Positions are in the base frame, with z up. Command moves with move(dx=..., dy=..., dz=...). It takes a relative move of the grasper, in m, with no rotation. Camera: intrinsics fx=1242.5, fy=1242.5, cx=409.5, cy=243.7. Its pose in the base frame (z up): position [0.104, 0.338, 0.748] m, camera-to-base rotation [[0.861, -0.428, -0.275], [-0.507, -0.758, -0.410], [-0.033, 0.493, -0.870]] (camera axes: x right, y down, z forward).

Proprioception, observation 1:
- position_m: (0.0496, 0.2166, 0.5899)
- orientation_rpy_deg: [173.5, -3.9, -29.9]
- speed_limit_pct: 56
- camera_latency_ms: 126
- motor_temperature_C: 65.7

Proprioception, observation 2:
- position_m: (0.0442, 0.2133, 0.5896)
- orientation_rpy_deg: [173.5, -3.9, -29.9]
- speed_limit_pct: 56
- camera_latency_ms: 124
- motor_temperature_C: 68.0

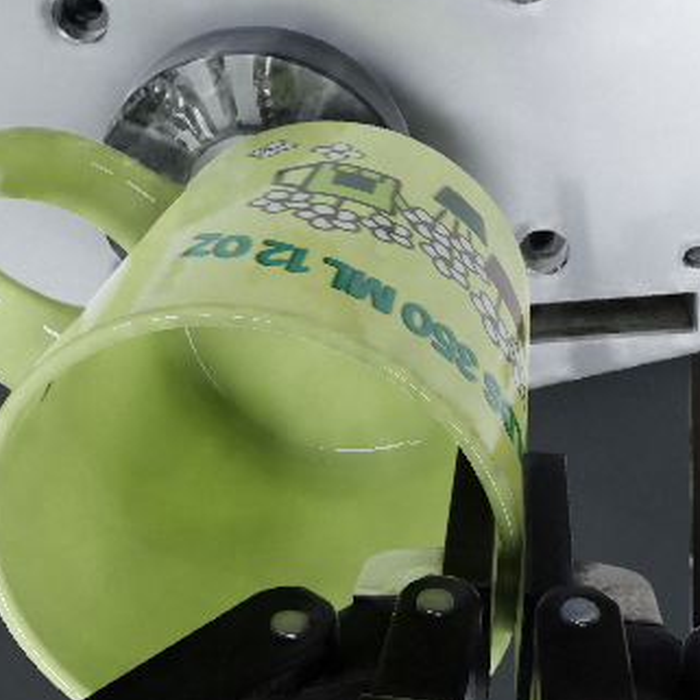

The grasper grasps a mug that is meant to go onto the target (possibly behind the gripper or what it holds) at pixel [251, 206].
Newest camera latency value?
124 ms
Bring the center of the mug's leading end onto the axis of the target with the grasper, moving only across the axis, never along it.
move(dx=-0.0087, dy=0.0254, dz=0.0000)
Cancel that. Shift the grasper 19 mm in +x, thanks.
move(dx=0.0190, dy=0.0000, dz=0.0000)
